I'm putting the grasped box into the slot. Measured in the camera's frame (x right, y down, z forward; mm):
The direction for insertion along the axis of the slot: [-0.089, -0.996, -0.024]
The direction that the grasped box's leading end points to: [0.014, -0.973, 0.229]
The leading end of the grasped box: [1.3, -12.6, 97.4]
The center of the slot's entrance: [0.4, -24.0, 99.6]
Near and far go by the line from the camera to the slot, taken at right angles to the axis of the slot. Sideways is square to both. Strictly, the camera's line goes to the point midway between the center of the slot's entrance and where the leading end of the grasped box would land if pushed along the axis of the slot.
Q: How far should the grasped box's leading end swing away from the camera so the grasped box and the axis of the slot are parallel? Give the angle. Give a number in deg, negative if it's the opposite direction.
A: -15

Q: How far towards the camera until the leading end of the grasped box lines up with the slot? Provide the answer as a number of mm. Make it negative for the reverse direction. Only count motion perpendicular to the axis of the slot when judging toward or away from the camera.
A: -2

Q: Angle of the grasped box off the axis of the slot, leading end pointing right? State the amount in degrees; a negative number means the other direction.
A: 5
